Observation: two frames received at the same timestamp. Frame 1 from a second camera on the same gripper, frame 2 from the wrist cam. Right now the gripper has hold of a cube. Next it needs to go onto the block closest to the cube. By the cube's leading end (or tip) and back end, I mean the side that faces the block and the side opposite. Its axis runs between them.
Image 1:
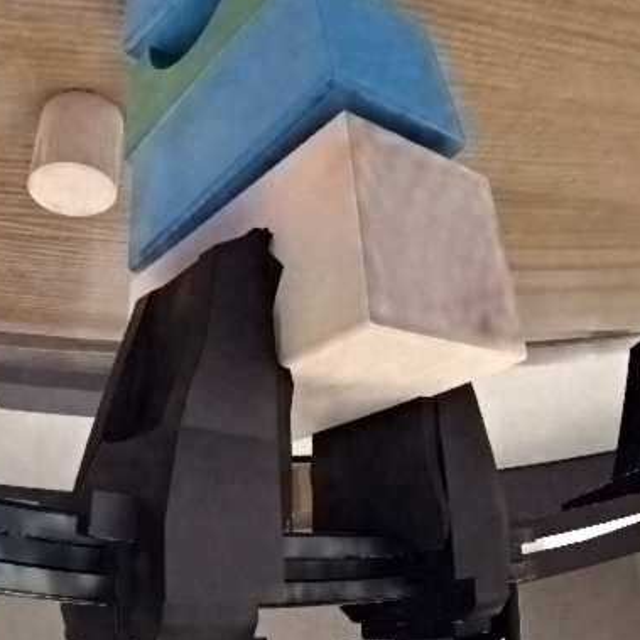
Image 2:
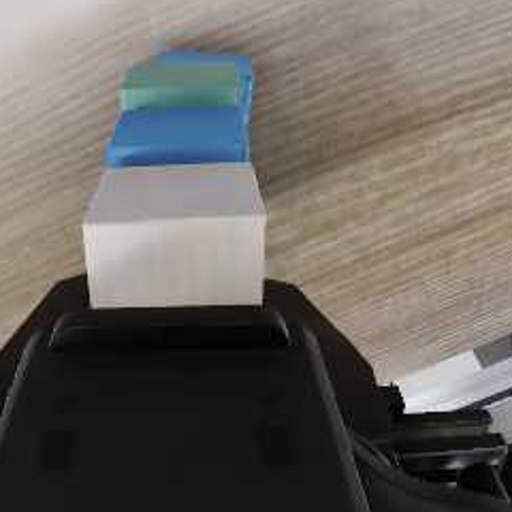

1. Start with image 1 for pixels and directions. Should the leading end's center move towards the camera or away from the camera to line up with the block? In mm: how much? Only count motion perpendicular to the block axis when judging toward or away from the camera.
2 mm away
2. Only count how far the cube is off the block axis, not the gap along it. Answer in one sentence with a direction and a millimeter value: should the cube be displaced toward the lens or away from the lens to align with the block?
It should be displaced 2 mm away from the lens.
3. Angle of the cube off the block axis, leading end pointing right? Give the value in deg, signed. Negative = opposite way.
2
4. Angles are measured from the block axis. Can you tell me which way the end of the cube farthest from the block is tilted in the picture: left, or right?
Left
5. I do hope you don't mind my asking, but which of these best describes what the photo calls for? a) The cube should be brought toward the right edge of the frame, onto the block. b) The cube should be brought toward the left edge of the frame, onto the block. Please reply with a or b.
b
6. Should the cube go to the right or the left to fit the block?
It should go to the left.
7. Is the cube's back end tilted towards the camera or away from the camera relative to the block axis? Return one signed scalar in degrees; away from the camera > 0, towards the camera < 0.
2
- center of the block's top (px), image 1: (282, 219)
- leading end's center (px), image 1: (291, 235)
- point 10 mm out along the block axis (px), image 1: (286, 269)
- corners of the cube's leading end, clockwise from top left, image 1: (130, 278), (346, 104), (487, 177), (257, 314)
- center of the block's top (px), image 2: (181, 275)
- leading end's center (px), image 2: (181, 294)
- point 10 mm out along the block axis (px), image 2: (180, 299)
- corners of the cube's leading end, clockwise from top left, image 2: (104, 164), (251, 162), (244, 400), (125, 402)
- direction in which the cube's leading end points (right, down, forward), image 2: [-0.01, -0.53, 0.85]
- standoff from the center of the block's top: 5 mm
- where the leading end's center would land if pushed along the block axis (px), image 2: (181, 283)
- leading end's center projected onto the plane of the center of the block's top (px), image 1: (289, 213)
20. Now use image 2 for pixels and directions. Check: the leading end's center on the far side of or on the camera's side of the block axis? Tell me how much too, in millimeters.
2 mm to the far side
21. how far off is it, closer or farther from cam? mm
farther, 2 mm
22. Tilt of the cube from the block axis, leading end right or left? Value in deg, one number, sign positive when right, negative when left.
0
